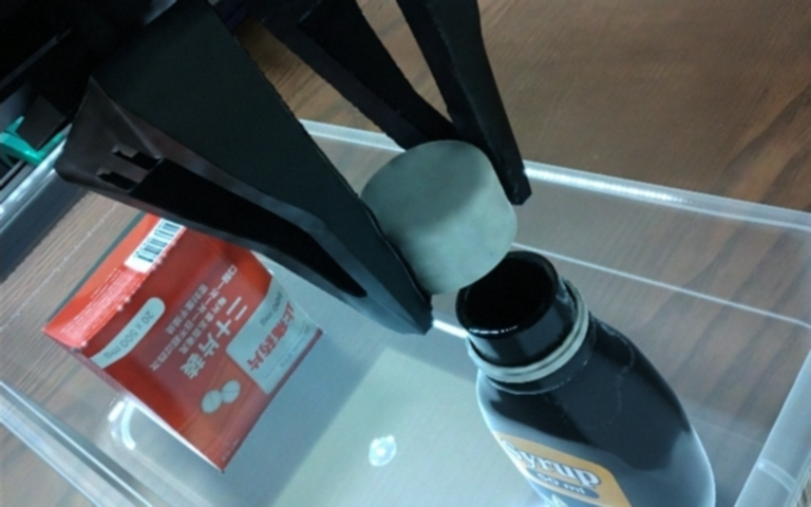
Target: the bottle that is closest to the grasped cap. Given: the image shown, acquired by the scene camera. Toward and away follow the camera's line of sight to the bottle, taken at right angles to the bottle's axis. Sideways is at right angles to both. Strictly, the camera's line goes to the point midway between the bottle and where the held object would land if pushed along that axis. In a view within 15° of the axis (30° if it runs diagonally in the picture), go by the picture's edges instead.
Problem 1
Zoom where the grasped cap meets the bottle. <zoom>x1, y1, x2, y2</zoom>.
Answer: <zoom>290, 100, 610, 420</zoom>
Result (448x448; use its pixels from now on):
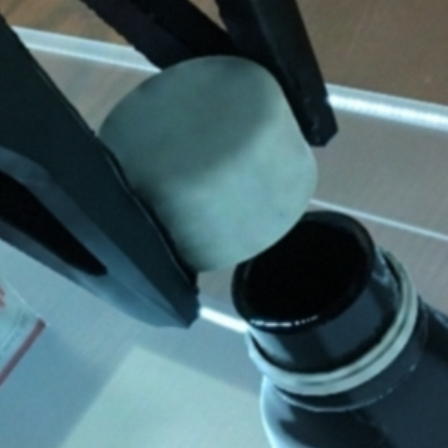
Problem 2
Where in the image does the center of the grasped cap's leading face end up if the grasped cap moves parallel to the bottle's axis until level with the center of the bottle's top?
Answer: [274, 278]
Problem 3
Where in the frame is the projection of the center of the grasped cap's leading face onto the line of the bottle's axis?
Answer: [248, 185]
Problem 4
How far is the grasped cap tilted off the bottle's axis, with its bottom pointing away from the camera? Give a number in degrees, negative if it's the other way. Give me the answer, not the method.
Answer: -1
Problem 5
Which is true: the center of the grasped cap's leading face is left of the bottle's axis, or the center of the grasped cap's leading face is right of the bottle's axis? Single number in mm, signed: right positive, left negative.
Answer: -4.3
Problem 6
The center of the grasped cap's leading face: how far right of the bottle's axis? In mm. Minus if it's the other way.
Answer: -4.3
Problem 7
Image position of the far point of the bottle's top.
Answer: [270, 223]
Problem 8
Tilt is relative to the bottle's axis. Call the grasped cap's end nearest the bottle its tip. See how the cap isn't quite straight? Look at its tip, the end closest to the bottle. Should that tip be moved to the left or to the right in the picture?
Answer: Right
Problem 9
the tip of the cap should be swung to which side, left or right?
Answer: right
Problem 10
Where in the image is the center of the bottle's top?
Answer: [300, 268]
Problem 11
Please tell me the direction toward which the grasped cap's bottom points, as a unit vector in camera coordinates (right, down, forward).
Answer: [0.39, 0.67, 0.63]
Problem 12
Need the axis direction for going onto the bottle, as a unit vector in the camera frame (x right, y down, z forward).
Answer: [0.44, 0.62, 0.65]
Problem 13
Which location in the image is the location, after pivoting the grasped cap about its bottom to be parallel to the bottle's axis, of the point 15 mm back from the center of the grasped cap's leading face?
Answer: [177, 130]
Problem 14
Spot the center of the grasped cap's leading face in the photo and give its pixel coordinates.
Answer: [221, 197]
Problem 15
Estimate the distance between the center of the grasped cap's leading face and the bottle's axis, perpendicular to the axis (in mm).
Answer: 4.4 mm
